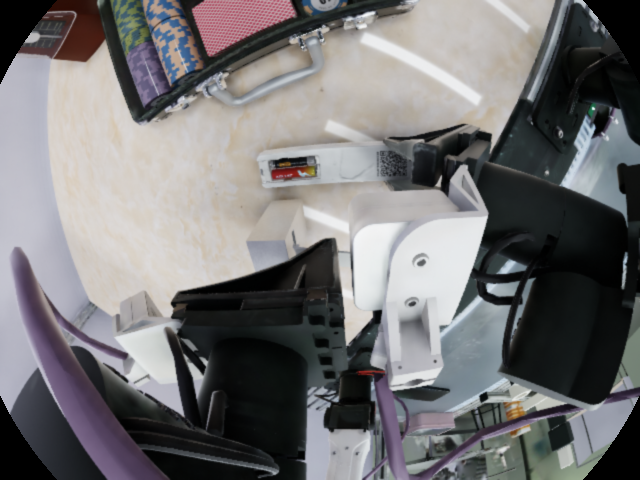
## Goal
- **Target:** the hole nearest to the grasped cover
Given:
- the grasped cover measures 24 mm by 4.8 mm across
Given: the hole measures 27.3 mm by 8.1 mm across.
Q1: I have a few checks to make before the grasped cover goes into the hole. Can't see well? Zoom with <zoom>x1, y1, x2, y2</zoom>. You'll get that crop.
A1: <zoom>260, 190, 370, 300</zoom>
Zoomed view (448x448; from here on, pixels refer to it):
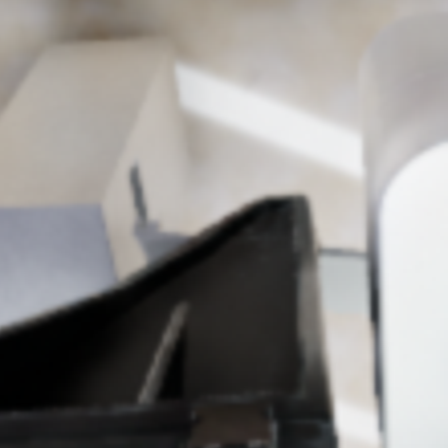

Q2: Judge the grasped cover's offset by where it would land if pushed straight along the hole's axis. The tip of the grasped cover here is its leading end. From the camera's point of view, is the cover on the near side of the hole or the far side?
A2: The near side.

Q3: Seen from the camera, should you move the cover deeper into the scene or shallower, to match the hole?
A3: Deeper

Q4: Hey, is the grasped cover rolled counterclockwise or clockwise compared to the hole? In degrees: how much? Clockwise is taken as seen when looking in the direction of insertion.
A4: Counterclockwise, 23°

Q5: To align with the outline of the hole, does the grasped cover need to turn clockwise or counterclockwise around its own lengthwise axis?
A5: Clockwise

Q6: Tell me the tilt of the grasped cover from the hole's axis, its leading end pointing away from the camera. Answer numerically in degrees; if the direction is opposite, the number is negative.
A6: 11

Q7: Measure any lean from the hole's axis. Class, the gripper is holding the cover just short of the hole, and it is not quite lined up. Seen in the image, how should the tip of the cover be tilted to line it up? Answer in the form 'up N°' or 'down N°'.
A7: down 6°
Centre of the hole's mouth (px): (142, 215)
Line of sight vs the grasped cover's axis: 65°
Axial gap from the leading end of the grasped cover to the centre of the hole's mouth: 6.0 mm
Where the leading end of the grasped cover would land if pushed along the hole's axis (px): (124, 256)
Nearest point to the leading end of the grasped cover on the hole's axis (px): (167, 215)
